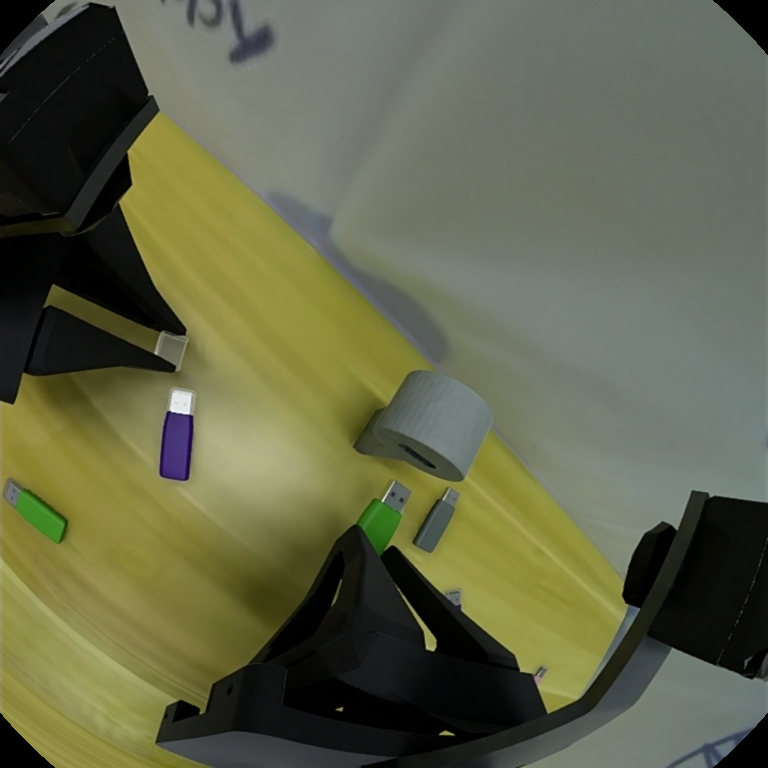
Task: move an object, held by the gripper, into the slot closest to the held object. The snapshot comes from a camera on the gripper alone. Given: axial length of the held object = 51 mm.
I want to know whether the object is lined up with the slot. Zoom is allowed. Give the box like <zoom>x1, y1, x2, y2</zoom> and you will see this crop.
<zoom>330, 420, 470, 560</zoom>
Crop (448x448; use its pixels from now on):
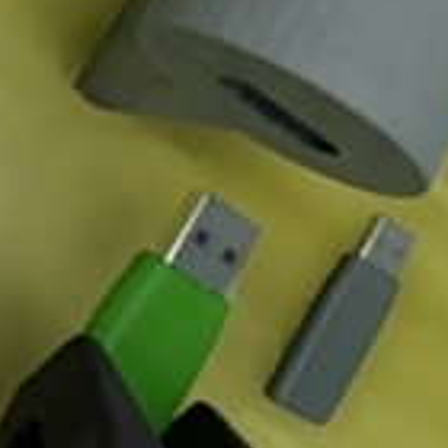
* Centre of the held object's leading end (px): (227, 208)
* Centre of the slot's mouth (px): (279, 117)
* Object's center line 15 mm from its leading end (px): (174, 297)
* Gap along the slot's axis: 14 mm
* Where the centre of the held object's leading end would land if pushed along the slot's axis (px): (276, 124)
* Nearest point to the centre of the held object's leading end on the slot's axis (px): (229, 203)
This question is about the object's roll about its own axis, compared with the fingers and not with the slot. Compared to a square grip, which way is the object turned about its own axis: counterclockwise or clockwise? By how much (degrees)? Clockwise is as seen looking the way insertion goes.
8.6° clockwise
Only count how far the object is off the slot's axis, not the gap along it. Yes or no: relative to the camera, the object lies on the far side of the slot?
Yes
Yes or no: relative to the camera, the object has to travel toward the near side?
Yes
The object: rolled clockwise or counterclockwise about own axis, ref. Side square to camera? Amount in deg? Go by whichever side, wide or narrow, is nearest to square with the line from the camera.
35.2° clockwise
